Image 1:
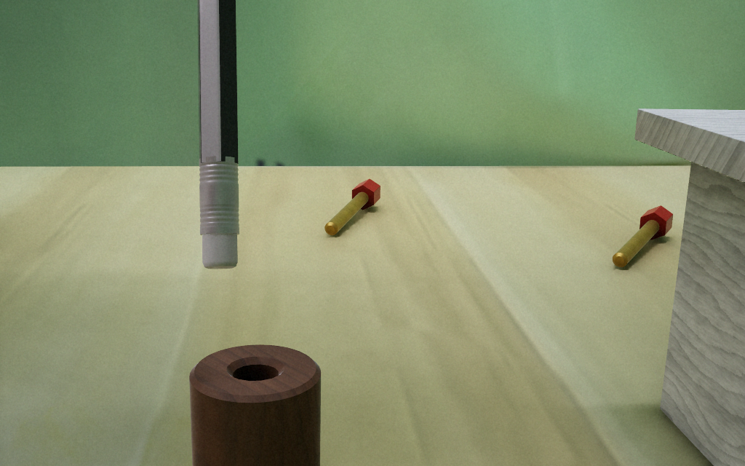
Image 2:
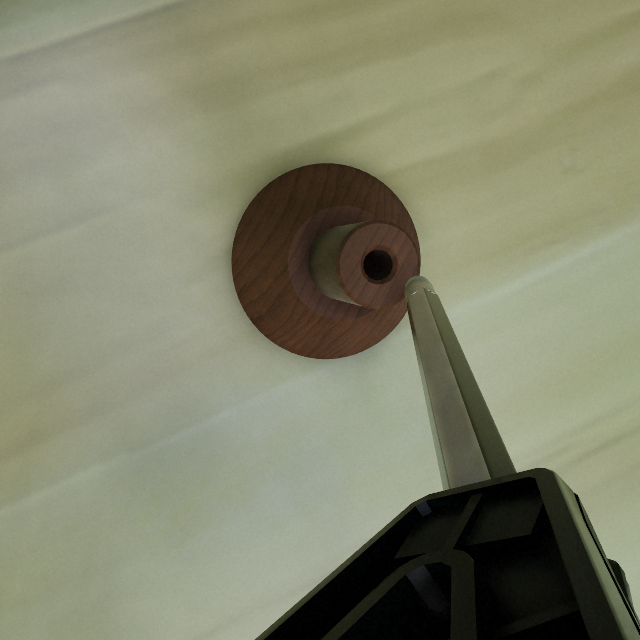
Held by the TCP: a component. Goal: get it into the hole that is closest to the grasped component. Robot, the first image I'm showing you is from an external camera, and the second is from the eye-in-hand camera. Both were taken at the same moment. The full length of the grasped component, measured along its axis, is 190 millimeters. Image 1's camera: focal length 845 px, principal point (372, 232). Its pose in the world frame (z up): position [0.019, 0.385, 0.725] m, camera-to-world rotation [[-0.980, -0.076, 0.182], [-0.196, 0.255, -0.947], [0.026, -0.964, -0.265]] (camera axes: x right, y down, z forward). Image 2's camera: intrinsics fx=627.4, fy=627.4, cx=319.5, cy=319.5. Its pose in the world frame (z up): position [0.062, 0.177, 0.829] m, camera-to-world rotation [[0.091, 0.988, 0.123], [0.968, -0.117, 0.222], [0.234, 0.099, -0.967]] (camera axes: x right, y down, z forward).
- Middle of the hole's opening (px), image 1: (255, 368)
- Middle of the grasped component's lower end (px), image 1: (220, 268)
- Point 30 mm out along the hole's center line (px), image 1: (253, 222)
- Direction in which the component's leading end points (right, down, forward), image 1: [0.03, 1.00, -0.08]
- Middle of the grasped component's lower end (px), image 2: (417, 287)
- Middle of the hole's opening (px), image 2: (379, 264)
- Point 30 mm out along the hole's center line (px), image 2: (419, 266)
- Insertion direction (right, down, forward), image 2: [-0.23, -0.10, 0.97]
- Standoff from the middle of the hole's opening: 21 mm
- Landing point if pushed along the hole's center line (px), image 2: (389, 283)
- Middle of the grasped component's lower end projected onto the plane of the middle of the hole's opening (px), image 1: (222, 371)
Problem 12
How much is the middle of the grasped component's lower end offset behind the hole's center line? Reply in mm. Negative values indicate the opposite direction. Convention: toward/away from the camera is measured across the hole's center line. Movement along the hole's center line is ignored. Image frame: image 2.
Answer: 4
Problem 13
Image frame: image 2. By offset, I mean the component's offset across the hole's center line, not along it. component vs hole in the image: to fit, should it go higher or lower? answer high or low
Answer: high
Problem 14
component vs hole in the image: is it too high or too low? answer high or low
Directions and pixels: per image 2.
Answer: low
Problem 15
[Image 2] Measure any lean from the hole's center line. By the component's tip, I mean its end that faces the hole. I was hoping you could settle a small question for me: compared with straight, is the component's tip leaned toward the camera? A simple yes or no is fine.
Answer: No
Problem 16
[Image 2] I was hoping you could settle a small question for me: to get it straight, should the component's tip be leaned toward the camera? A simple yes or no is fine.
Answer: Yes
